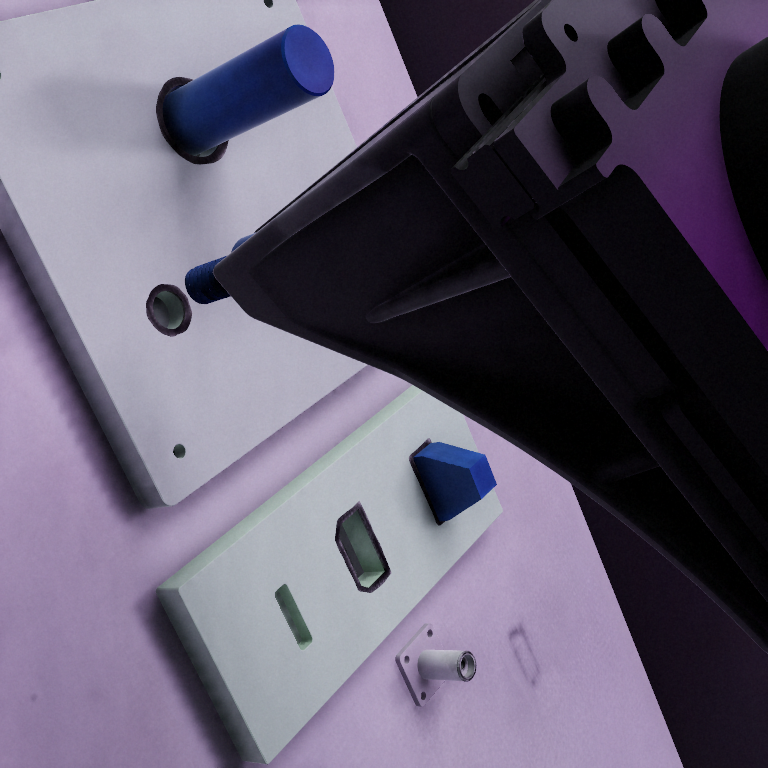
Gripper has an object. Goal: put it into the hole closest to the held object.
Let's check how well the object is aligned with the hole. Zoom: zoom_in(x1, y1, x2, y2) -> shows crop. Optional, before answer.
zoom_in(30, 200, 230, 400)
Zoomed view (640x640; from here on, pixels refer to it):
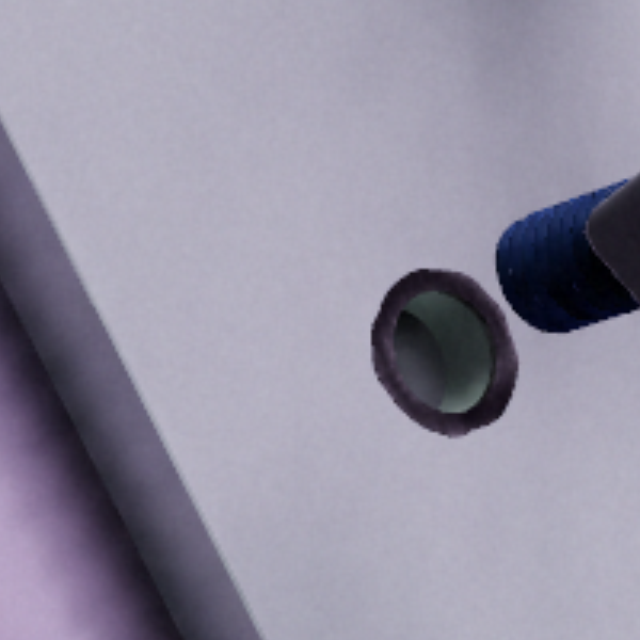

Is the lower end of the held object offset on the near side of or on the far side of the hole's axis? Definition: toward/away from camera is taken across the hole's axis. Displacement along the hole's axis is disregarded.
near side

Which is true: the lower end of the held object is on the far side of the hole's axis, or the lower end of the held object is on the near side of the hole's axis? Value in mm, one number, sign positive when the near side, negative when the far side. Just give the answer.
9.5
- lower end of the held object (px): (544, 274)
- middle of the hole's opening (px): (446, 351)
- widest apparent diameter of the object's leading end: 125 px
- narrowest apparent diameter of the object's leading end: 93 px
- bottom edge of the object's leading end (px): (565, 333)
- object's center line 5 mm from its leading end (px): (593, 258)
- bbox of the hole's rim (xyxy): [393, 290, 497, 413]
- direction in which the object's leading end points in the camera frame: [-0.74, 0.15, 0.65]
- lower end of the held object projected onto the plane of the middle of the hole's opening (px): (330, 346)
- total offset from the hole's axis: 9.9 mm
